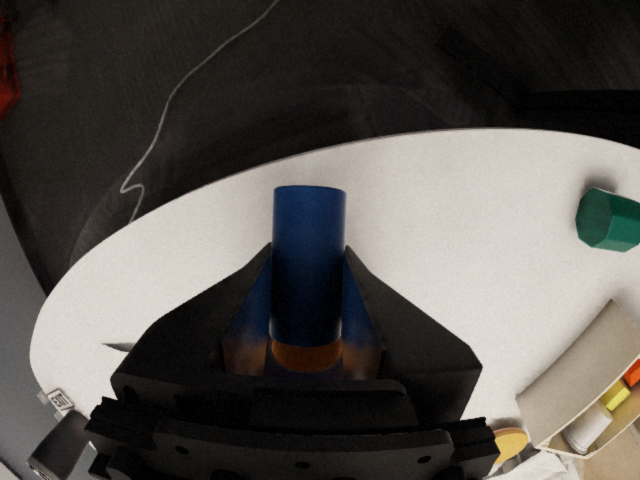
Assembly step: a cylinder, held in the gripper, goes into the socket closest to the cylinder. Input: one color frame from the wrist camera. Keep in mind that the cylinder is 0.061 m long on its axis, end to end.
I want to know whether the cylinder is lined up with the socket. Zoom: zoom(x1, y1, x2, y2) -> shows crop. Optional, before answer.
zoom(170, 140, 450, 420)
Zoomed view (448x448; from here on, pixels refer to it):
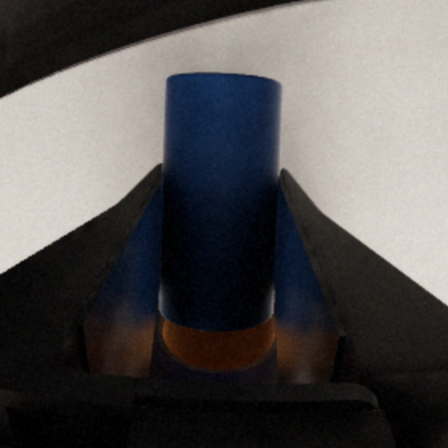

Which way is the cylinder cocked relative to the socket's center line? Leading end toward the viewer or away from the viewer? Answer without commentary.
Toward

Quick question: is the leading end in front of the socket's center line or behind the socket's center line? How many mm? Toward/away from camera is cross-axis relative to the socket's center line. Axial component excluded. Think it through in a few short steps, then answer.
Leading end at (216, 313), socket at (219, 330)
Gap along the axis ≈ 8.3 mm
Pushed straight in, it lands at (215, 336)
Its miss has a component of 5.8 px toward the viewer
Scale that way ≈ 2.39 px/mm
Offset = 5.8 / 2.39 = 2.4 mm
=> 2.4 mm in front

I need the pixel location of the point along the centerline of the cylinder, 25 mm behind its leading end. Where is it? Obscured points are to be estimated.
(219, 220)

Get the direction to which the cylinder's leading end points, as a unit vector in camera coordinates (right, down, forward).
[-0.04, 1.00, 0.03]

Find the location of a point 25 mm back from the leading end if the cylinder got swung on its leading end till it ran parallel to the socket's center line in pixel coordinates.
(220, 232)

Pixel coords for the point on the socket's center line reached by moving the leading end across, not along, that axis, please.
(220, 307)
